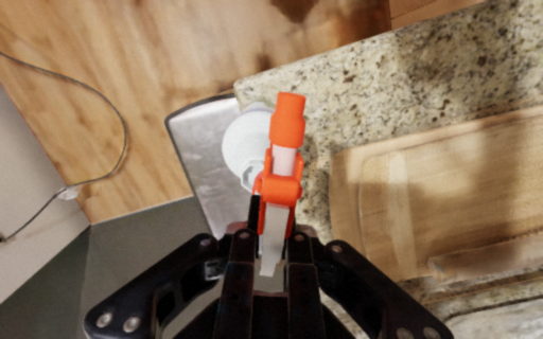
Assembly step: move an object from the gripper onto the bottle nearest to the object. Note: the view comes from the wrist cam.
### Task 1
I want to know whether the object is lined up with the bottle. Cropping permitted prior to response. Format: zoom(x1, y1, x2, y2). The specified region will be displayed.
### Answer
zoom(210, 130, 340, 260)
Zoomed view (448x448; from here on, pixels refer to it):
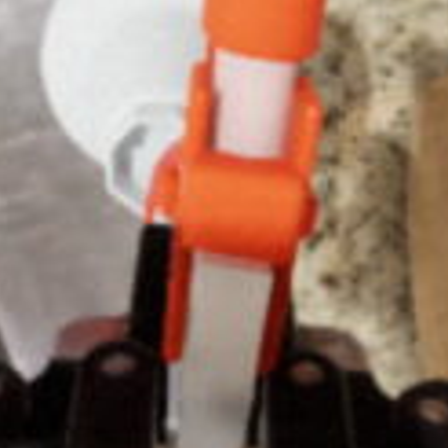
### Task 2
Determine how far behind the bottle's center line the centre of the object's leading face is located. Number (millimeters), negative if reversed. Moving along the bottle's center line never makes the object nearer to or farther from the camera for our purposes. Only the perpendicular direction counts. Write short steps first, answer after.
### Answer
Leading end at (218, 193), bottle at (159, 167)
Gap along the axis ≈ 8.0 mm
Pushed straight on, it lands at (218, 179)
Its miss has a component of 11.1 px away from the viewer
Scale that way ≈ 3.81 px/mm
Offset = 11.1 / 3.81 = 2.9 mm
Answer: 2.9
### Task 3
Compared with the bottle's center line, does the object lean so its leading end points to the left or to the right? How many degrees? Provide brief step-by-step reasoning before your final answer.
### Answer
Leading end at (218, 193)
50 mm back along its center line: (215, 307)
If it were straight, that would be at (225, 307)
The difference has a component of 10.3 px to the left
At about 5.46 px/mm, that's 10.3 / 5.46 = 1.9 mm
Its tail end leans asin(1.9 / 50) = 2° that way, so its leading end points to the right
Answer: right, 2°
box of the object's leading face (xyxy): [149, 127, 288, 255]
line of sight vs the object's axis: 25°
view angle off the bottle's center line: 23°
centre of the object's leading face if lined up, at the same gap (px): (157, 180)
